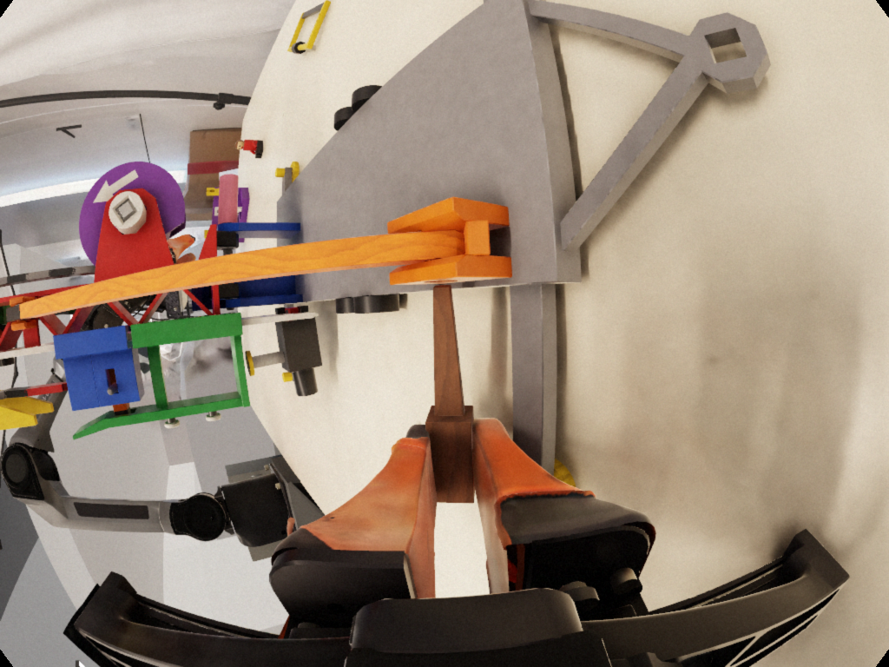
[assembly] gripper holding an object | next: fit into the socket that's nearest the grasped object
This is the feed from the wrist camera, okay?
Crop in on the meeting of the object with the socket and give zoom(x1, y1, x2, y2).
zoom(350, 240, 490, 380)
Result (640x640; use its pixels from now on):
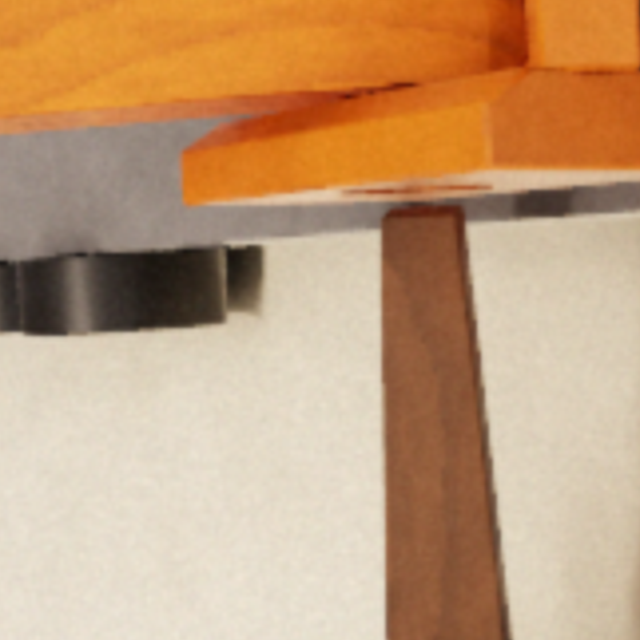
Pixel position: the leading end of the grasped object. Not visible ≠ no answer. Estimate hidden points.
(422,209)
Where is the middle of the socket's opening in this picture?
(415,188)
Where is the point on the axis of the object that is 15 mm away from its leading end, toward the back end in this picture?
(436,441)
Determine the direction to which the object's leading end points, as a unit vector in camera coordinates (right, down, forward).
[-0.06, -0.97, -0.25]
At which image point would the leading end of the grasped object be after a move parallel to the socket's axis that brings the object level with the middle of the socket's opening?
(420,185)
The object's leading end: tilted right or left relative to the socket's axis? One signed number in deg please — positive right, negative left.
0.2
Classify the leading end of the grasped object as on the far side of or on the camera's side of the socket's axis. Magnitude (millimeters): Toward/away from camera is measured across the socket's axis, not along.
Can't tell exactly from this view: somewhere between 8 mm to the camera's side and 15 mm to the far side. I'd look again from closer, or from another side.
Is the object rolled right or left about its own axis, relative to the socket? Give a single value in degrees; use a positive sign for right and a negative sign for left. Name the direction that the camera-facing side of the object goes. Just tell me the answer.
-6.9
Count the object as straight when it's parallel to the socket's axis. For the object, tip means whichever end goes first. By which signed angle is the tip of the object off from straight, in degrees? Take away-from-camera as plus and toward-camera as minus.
-9.0°
